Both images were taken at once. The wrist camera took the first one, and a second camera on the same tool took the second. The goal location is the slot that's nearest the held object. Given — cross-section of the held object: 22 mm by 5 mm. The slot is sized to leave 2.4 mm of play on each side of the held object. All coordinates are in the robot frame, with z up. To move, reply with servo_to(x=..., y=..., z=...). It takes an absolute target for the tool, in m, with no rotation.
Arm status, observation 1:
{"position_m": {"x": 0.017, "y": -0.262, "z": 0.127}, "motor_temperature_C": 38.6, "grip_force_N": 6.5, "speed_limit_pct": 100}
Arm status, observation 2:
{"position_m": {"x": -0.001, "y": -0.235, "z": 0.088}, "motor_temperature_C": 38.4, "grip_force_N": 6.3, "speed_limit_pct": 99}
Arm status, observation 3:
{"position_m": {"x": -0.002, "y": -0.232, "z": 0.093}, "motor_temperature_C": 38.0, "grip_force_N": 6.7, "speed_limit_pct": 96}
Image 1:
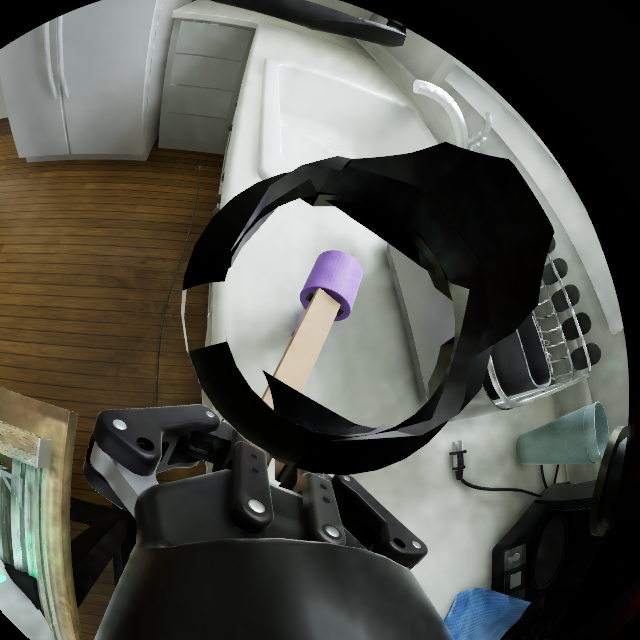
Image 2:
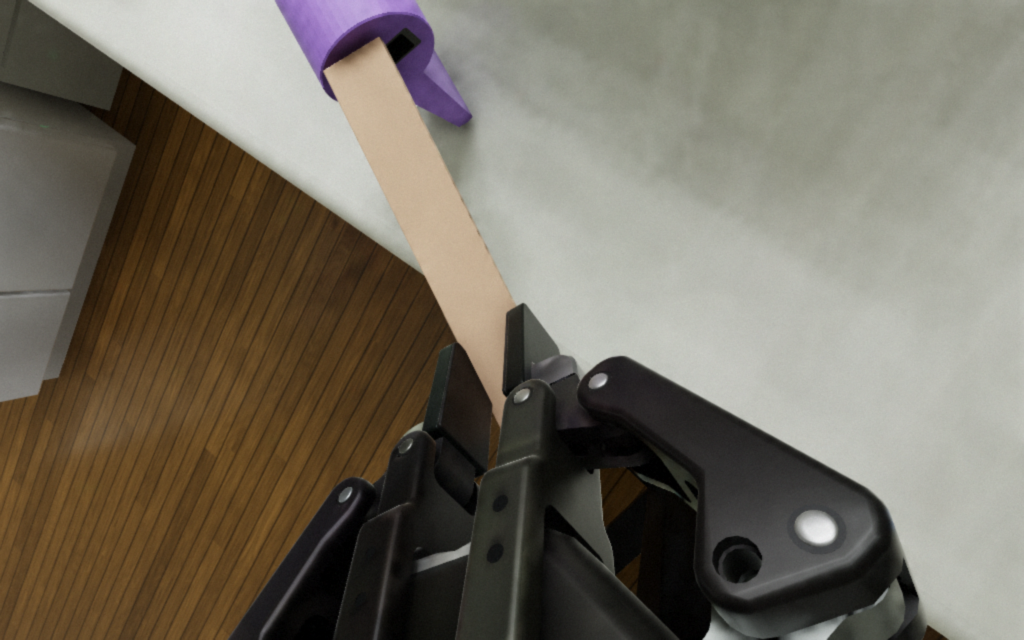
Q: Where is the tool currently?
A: {"x": -0.002, "y": -0.232, "z": 0.093}
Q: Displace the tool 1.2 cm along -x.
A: servo_to(x=-0.014, y=-0.232, z=0.093)
